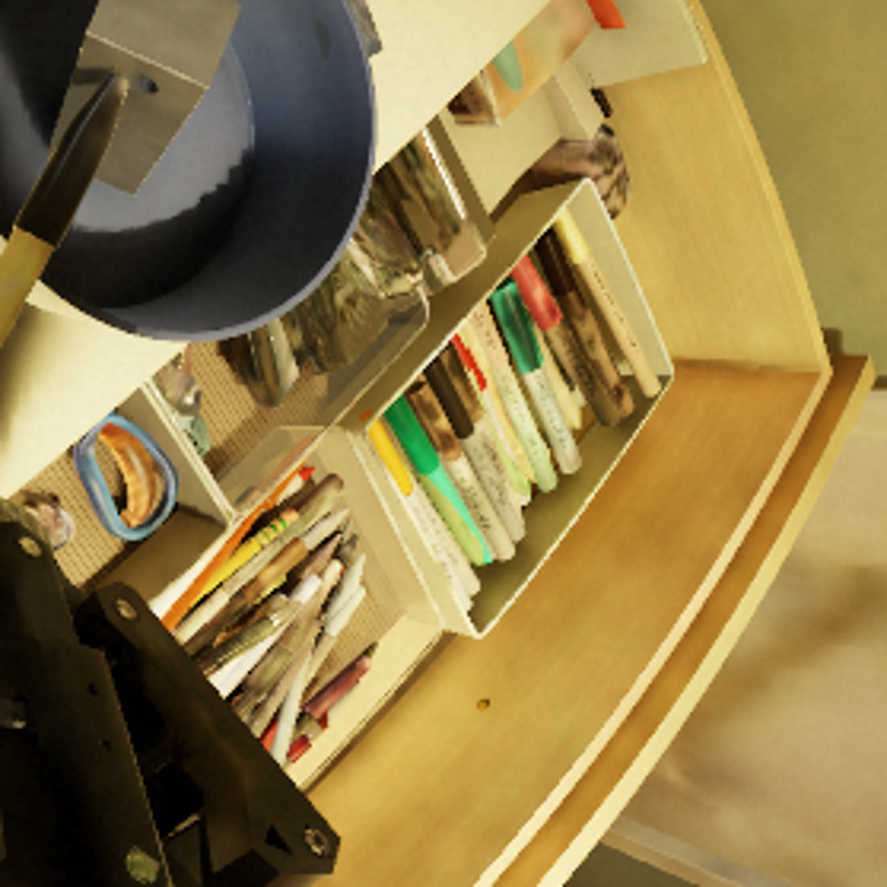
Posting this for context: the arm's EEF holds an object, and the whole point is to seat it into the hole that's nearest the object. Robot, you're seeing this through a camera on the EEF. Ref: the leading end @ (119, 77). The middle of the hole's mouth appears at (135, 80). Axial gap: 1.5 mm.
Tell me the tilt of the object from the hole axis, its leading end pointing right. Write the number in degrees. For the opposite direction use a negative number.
+4
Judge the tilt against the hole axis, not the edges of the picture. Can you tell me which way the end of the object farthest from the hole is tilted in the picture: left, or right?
Left
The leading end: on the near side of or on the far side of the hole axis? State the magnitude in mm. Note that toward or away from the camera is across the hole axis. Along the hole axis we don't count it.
near side, 2.0 mm
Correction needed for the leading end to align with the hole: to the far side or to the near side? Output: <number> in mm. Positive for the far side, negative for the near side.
+2.0
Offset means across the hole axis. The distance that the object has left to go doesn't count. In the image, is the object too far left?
Yes
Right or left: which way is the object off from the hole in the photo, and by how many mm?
Left, 2.9 mm
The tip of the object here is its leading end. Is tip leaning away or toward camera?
toward
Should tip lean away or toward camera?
away
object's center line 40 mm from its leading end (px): (18, 268)
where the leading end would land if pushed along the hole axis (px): (122, 70)
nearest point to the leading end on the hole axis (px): (132, 87)
